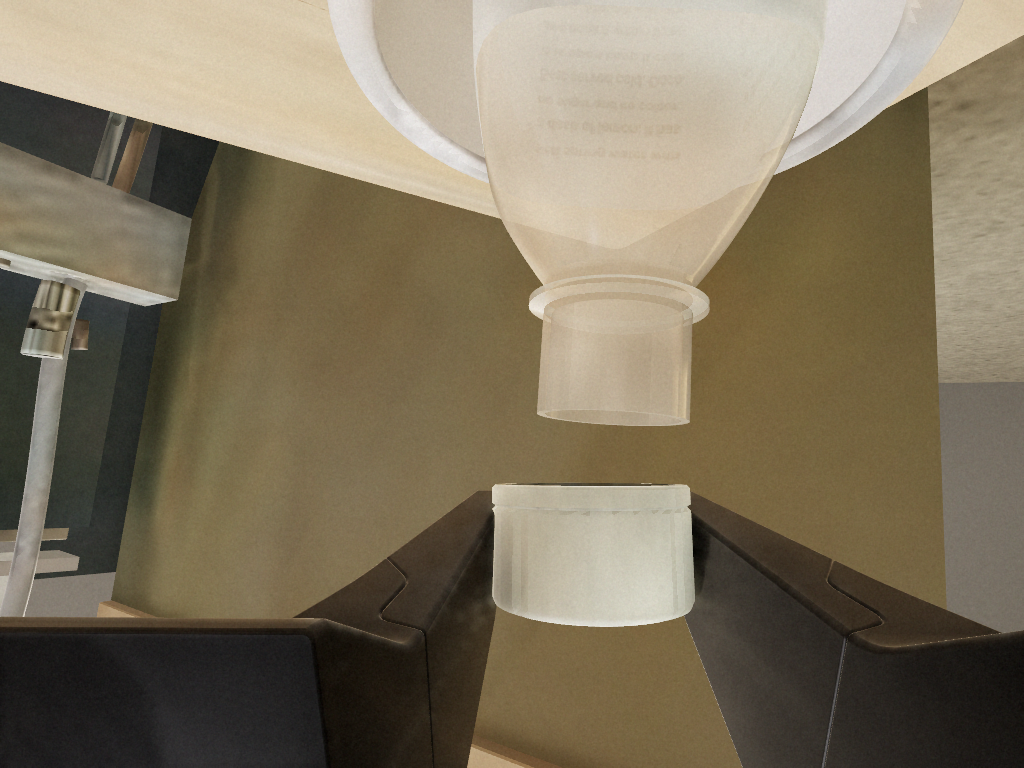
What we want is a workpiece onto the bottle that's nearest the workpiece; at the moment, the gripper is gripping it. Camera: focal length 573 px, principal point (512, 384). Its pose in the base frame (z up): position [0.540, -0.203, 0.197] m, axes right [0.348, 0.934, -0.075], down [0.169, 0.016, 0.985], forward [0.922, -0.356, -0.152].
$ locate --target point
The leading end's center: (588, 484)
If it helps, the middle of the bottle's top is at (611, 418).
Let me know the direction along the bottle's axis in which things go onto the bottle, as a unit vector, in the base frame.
[0.00, 0.00, -1.00]
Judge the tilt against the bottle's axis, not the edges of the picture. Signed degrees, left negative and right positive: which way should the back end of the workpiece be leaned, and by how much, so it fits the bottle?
-4°
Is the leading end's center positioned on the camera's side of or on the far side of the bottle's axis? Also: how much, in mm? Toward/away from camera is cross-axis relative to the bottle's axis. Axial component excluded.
far side, 2.4 mm
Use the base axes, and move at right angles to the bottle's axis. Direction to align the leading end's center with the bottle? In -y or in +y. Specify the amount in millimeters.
+y, 3.6 mm
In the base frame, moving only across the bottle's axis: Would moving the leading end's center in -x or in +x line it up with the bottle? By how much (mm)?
-x, 1.7 mm
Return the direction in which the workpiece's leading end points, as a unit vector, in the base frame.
[-0.02, -0.07, -1.00]
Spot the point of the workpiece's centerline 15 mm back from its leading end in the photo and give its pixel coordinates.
(590, 577)
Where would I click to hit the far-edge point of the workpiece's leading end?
(590, 482)
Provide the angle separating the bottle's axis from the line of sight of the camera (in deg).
84°
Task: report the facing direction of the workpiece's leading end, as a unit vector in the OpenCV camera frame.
[0.00, -0.99, 0.15]
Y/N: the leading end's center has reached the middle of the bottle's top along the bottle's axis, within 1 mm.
no
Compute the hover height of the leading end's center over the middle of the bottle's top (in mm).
11.0 mm
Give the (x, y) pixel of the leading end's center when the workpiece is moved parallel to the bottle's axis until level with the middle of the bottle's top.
(592, 418)
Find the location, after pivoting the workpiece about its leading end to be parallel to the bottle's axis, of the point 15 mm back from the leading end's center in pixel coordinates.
(583, 576)
